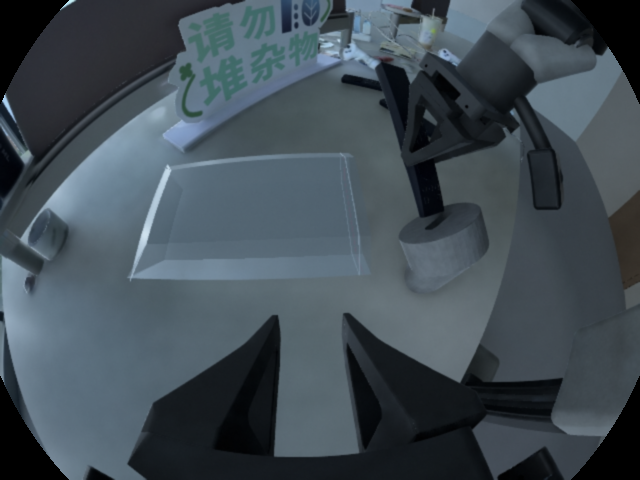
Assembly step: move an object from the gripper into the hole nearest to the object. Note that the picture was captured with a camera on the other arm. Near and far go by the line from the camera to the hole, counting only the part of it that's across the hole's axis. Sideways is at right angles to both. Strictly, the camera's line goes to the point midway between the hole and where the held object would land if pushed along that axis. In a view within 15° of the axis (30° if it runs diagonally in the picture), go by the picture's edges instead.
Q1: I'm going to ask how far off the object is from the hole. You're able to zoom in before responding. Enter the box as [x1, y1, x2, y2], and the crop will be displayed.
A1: [310, 70, 470, 230]
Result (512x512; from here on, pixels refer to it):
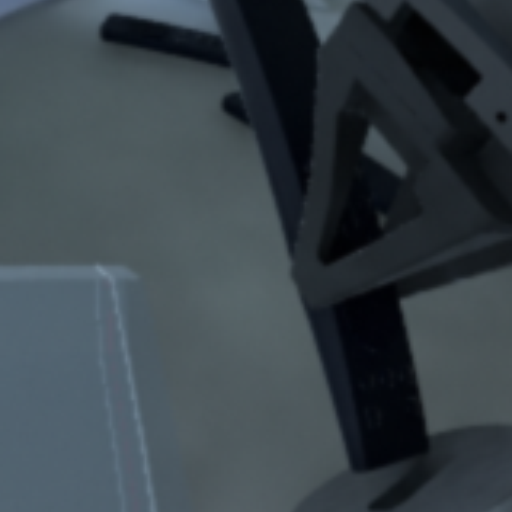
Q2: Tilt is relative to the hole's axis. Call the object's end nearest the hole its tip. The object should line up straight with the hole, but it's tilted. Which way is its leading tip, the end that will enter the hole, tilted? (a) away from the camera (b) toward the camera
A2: b
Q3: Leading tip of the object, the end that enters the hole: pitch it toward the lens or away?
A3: Away
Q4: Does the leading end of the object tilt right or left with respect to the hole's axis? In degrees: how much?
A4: left, 9.8°
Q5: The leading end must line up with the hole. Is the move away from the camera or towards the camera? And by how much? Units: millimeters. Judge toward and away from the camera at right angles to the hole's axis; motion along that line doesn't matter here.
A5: Unclear from this view: probably between 12.0 mm towards and 2.0 mm away. I'd look again from closer, or from another side.
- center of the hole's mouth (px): (412, 482)
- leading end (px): (390, 463)
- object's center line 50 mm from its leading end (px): (357, 310)
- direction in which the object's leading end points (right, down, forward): [0.22, 0.97, 0.10]
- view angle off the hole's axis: 71.2°
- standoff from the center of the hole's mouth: 6.4 mm
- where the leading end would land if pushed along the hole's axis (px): (397, 480)
